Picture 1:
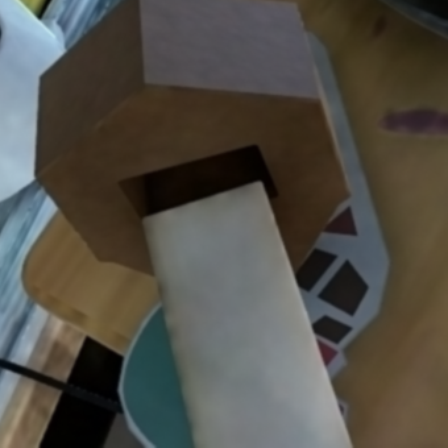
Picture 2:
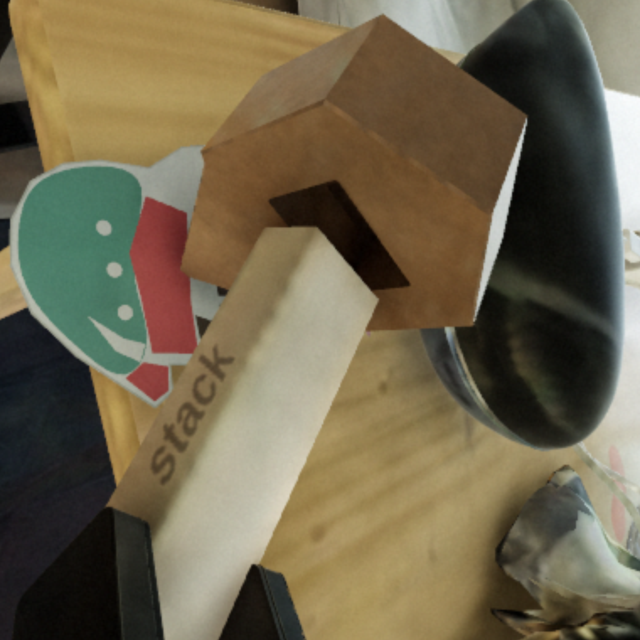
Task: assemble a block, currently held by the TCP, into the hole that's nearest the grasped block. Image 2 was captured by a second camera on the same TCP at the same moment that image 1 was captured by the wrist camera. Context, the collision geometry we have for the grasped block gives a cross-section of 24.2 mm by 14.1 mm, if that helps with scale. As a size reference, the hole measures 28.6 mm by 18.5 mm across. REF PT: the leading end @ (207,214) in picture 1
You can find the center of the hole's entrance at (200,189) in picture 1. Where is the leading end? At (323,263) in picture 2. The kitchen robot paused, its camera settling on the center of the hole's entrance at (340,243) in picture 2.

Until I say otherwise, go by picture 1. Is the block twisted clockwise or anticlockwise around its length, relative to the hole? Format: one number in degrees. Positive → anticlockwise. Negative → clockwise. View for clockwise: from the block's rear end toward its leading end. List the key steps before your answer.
Across its leading end, its midline runs from (149,233) to (265,196)
Matched to the hole, that would run from (150,236) to (264,193)
So it's rolled about 6° clockwise
=> -6
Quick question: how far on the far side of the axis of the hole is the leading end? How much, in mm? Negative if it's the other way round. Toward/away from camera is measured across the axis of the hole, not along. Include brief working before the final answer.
Picture 1: leading end at (207,214), hole at (200,189)
Picture 2: leading end at (323,263), hole at (340,243)
Let g be the gap along the axis, d the offset away from picture 1's camera, and s the offset to the right in picture 1
s ≈ 0.9 mm
In picture 1 it looks 5.1 mm out along the axis: 0.81 g + 0.59 d = 5.1
In picture 2 it looks -1.0 mm across the axis (right is positive): -0.77 d + 0.64 s = -1.0
Solving: g = 4.8 mm, d = 2.0 mm
=> 2.0
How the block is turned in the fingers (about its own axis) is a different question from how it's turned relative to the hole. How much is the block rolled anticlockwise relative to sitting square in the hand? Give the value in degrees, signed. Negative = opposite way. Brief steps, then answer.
Across its leading end, its midline runs from (149,233) to (265,196)
Square in the fingers, that would run from (151,237) to (263,191)
So it's rolled about 9° clockwise
=> -9
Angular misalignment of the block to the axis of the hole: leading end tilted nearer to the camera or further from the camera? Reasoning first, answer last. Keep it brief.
If it were straight, the block would be seen about 55° from end-on
It's seen about 61° from end-on
Its rear end leans 61 - 55 = 6° further from the camera, so its leading end points nearer to the camera
=> Nearer
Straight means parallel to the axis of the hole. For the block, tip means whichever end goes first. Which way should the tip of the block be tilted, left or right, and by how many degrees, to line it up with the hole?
Right, 8 degrees
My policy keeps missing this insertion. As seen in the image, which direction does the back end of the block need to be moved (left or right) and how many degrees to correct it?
Left, 8 degrees
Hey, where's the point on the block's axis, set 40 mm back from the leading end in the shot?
(264,414)
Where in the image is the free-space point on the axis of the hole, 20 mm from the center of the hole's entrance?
(209,276)
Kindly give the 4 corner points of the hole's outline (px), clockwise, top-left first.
(116,181), (257,143), (279,196), (148,230)
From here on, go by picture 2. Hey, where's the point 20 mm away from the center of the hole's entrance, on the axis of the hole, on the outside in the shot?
(298,320)
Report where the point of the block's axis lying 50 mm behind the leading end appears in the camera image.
(200,505)
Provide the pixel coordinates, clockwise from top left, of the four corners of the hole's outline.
(266,199), (336,179), (412,286), (342,293)
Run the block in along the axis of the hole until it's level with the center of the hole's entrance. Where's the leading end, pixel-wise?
(333,246)
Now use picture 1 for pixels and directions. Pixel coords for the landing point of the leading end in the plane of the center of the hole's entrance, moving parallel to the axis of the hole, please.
(205,194)
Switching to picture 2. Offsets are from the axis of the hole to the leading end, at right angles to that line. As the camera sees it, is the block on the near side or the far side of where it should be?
the far side
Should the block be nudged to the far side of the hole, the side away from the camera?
No
